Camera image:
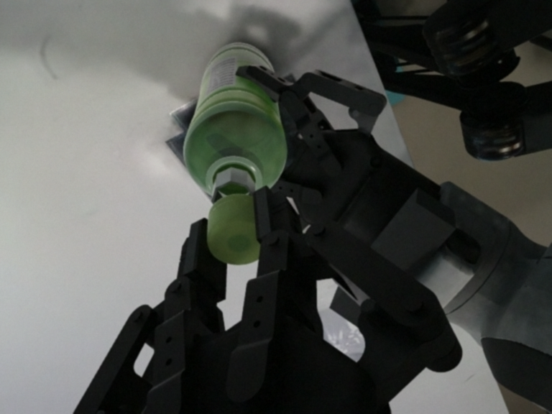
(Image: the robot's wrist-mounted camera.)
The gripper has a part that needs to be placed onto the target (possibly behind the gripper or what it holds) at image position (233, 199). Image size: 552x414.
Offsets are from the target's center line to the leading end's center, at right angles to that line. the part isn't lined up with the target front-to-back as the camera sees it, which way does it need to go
back, away from the camera
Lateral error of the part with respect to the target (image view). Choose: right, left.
Right
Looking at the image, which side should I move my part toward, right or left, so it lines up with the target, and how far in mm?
Left, 3.2 mm
